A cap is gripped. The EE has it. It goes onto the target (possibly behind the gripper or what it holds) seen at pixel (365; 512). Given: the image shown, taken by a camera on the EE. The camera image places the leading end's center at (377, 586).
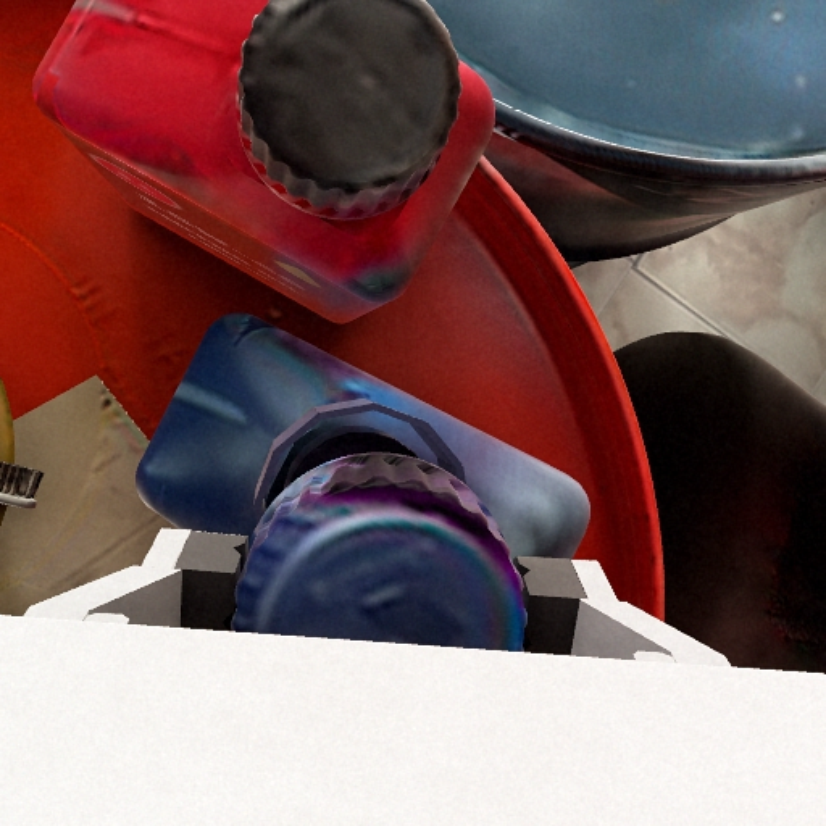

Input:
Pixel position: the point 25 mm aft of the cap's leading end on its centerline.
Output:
(381, 625)
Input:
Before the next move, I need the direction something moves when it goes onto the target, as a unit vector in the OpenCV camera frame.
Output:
[-0.15, -0.06, 0.99]
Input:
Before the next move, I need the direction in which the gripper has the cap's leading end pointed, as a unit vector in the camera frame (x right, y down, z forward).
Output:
[-0.06, -0.06, 1.00]
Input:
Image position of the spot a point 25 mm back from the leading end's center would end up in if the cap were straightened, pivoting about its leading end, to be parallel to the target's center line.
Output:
(395, 624)
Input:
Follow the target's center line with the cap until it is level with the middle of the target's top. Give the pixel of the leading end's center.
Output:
(369, 569)
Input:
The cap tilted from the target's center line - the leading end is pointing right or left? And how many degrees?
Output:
Right, 5 deg
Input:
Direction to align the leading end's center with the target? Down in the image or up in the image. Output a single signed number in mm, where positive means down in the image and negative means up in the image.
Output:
-11.2
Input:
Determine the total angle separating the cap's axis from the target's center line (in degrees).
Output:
5 deg
